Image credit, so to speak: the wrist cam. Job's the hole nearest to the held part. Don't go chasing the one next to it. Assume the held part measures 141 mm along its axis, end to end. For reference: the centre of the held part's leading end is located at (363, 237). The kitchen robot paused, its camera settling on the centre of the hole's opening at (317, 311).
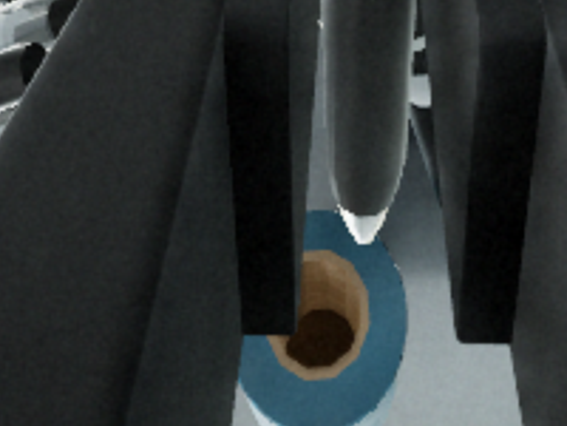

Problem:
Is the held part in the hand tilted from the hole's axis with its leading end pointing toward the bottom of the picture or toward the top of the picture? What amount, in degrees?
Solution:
down, 11°

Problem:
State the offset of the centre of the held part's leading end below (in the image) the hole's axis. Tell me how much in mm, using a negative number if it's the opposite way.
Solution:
-8.5

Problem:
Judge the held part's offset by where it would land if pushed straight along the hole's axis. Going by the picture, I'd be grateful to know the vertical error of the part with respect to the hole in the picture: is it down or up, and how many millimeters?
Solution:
Up, 8.5 mm
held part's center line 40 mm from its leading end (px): (367, 60)
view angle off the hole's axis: 11°
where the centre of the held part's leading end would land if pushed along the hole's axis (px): (363, 240)
